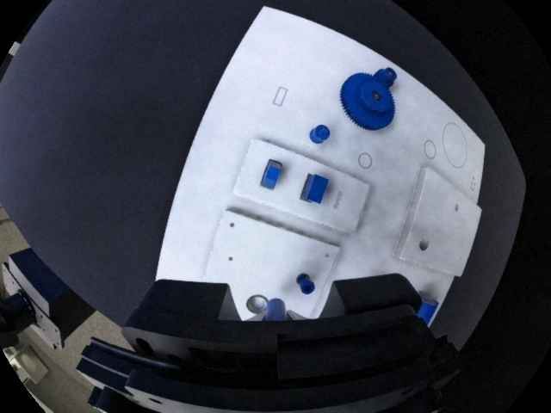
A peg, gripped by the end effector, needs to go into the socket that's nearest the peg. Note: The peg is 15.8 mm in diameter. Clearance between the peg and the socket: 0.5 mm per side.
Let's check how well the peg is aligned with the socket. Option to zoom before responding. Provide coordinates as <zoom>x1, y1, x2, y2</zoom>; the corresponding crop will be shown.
<zoom>220, 240, 320, 340</zoom>
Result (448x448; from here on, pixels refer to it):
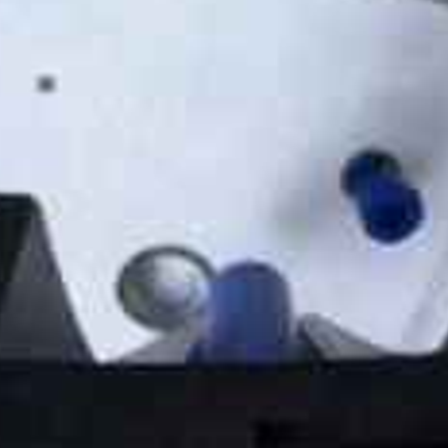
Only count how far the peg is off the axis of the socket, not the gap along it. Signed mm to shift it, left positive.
15.9 mm
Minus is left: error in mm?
15.9 mm
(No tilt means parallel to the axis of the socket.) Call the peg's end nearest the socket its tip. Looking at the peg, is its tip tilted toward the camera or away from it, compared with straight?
away
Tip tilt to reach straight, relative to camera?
11° toward the camera.
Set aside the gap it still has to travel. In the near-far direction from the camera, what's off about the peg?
It's too near the camera.
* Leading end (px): (249, 297)
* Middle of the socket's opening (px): (167, 289)
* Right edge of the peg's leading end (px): (290, 292)
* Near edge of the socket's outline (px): (162, 256)
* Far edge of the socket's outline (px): (173, 322)
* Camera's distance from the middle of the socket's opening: 20.8 cm
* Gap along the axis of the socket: 19.2 mm
